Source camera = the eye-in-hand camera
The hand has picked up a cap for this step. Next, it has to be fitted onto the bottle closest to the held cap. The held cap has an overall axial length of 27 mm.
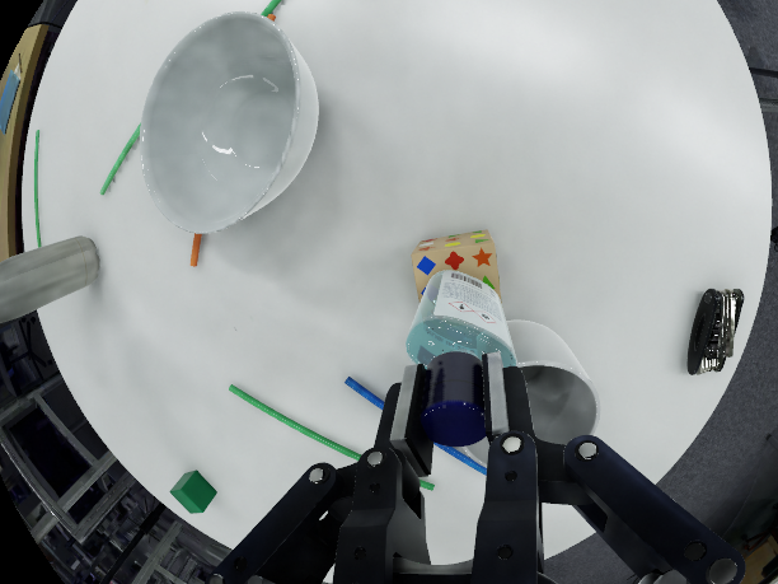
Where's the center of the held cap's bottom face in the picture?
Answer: [456, 374]
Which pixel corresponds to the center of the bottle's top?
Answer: [462, 365]
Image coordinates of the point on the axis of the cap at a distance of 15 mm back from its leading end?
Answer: [455, 402]
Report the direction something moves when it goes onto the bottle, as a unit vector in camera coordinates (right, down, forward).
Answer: [0.02, -0.26, 0.97]
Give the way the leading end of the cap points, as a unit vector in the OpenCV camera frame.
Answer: [0.01, -0.44, 0.90]
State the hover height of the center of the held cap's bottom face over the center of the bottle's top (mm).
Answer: 6.5
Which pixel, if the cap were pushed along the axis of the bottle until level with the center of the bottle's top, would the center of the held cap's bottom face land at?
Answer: [456, 366]
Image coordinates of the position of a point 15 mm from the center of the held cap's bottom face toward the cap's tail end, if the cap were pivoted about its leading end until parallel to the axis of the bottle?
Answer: [455, 396]
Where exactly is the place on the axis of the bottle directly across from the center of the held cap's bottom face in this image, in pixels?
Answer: [461, 373]
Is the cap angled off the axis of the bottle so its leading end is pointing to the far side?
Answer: no
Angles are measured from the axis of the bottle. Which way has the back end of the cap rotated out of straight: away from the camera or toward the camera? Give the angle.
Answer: Away from the camera, 11°
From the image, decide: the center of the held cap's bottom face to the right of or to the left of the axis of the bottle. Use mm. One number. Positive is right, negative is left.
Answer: -2.1
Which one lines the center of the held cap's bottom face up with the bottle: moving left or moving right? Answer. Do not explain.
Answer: right
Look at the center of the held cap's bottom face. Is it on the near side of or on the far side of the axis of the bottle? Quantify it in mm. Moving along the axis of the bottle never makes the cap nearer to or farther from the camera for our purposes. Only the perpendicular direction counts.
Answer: 0.4 mm to the far side
